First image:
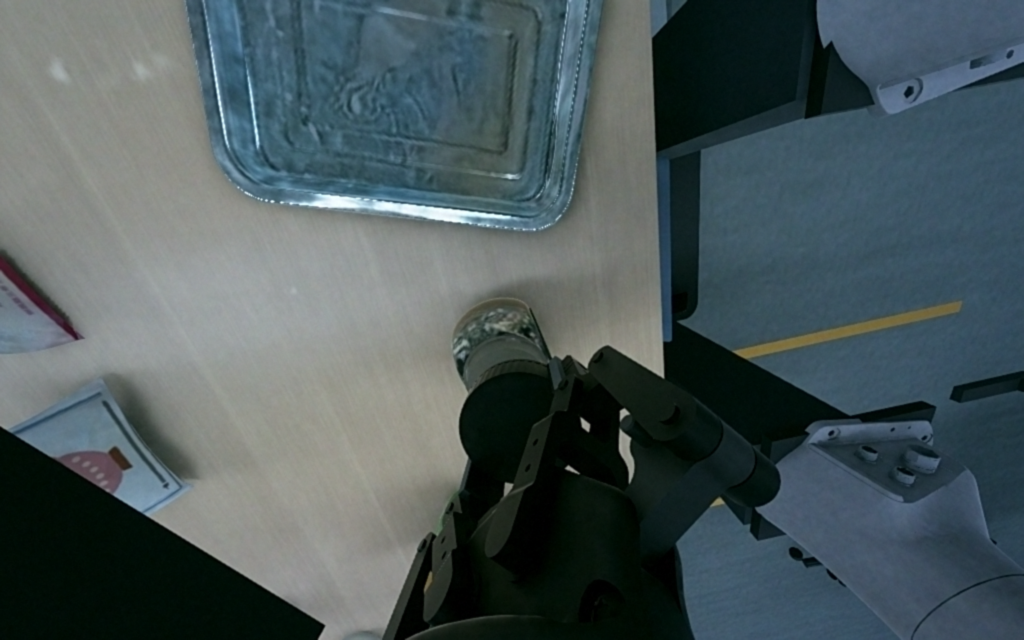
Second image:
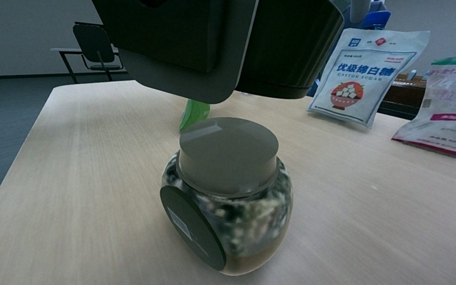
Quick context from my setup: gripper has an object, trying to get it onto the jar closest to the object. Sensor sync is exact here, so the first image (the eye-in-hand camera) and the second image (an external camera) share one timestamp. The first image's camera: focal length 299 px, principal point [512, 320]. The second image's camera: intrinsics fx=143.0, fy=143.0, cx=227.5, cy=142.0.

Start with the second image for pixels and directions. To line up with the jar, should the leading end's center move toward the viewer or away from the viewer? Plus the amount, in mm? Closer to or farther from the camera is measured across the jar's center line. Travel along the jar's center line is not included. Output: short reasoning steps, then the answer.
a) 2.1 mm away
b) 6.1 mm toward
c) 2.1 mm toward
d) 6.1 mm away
The second image: leading end at [227, 67], jar at [229, 135]
The first image: leading end at [521, 411], jar at [507, 385]
Let g be the gap along the axis, d the offset away from the second image's camera, and s the offset to the right in the second image
s ≈ -2.4 mm
In the second image it looks 27.6 mm out along the axis: 0.86 g + 0.5 d + 0.01 s = 27.6
In the first image it looks 5.6 mm across the axis (right is positive): -0.6 d - 0.8 s = 5.6
Solving: g = 35.7 mm, d = -6.1 mm
Answer: d
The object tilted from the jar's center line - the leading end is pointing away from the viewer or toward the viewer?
Away
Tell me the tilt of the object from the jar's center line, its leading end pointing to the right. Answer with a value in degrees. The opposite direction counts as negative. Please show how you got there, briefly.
Leading end at [227, 67]
10 mm back along its center line: [234, 37]
If it were straight, that would be at [228, 37]
The difference has a component of 5.5 px to the right
At about 2.72 px/mm, that's 5.5 / 2.72 = 2.0 mm
Its back end leans asin(2.0 / 10) = 12° that way, so its leading end points to the left
Answer: -12
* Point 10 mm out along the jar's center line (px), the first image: [508, 393]
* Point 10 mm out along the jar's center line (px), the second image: [230, 119]
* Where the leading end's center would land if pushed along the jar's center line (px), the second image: [224, 141]
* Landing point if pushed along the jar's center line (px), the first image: [515, 379]
